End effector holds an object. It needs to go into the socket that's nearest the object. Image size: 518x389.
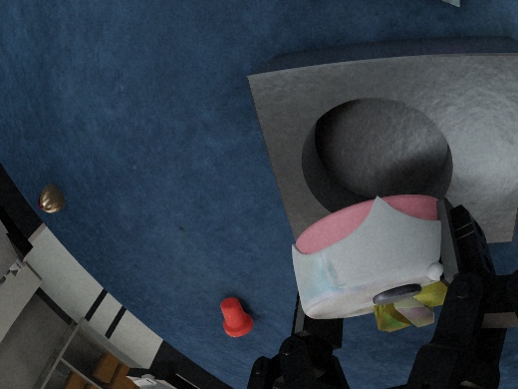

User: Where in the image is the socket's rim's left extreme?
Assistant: [301, 158]
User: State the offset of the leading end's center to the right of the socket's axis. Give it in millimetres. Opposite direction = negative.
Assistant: 2
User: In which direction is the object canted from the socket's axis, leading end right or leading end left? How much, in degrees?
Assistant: left, 23 deg
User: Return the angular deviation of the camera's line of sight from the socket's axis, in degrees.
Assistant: 32 deg
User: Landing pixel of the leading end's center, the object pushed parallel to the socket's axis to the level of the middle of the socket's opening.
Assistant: [376, 197]
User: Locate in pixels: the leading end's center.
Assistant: [371, 231]
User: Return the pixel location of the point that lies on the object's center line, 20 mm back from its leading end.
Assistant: [384, 275]
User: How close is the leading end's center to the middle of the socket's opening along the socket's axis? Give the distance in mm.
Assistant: 26 mm
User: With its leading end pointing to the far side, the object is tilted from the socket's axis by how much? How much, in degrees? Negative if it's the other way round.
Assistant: -25
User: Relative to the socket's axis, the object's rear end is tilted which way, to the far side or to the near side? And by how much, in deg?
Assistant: far side, 25 deg
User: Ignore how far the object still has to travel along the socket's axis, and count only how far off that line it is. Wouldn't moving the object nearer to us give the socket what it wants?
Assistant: Yes
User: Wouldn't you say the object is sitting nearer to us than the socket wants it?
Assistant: No
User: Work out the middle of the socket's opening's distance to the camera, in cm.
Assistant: 16.0 cm
